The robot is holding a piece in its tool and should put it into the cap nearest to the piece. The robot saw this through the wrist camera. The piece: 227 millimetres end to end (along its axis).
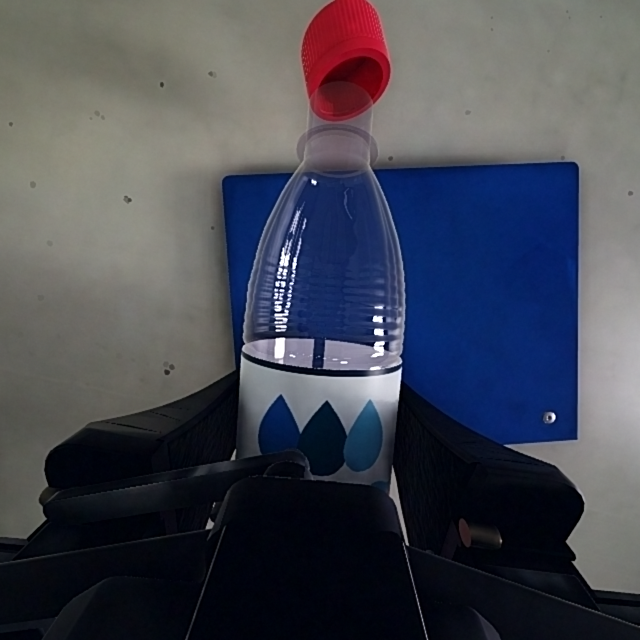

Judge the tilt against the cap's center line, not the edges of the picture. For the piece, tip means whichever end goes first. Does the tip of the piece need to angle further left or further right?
Further left

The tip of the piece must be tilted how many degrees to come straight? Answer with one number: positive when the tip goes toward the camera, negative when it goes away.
+5°

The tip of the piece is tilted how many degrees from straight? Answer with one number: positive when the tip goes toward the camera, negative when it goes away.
-5°

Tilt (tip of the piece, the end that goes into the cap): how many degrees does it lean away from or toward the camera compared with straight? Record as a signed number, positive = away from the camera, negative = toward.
5°

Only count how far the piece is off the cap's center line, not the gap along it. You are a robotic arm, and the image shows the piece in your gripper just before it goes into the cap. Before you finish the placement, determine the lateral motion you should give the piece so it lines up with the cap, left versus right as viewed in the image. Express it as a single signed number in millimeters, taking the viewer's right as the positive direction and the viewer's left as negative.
+4.6 mm

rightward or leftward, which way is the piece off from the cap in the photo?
leftward
